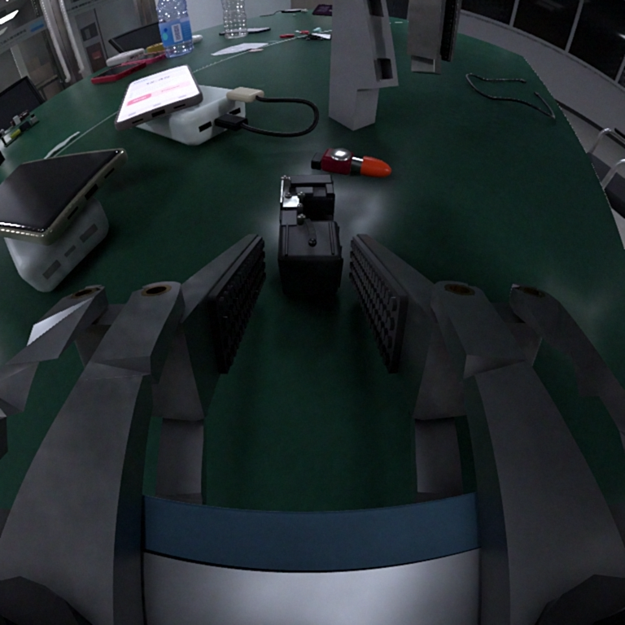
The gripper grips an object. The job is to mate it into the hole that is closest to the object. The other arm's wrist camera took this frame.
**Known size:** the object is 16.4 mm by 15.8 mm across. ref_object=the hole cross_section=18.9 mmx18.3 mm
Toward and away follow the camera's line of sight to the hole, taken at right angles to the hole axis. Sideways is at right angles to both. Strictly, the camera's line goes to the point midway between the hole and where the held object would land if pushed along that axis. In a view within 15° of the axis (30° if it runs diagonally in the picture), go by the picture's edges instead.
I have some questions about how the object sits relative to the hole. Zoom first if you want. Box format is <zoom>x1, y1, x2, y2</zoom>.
<zoom>330, 0, 440, 110</zoom>
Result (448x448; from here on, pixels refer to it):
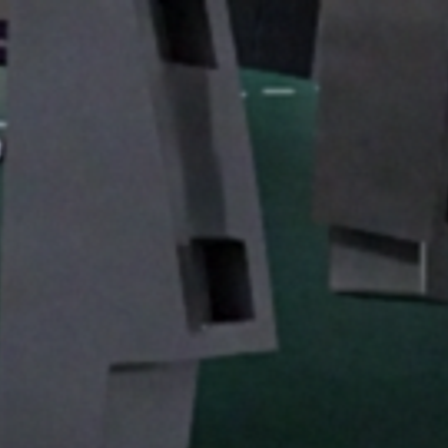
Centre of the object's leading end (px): (346, 255)
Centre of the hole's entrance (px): (223, 280)
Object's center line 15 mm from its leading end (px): (427, 259)
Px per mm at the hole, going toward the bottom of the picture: 4.8
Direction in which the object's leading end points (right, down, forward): [-0.74, -0.40, 0.54]
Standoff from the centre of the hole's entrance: 30 mm
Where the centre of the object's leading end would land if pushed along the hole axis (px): (205, 263)

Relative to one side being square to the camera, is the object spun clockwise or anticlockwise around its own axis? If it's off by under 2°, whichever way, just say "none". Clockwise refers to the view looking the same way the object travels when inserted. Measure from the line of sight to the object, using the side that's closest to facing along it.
Clockwise

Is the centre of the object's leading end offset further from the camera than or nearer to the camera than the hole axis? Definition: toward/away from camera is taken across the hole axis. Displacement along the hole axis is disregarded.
Nearer
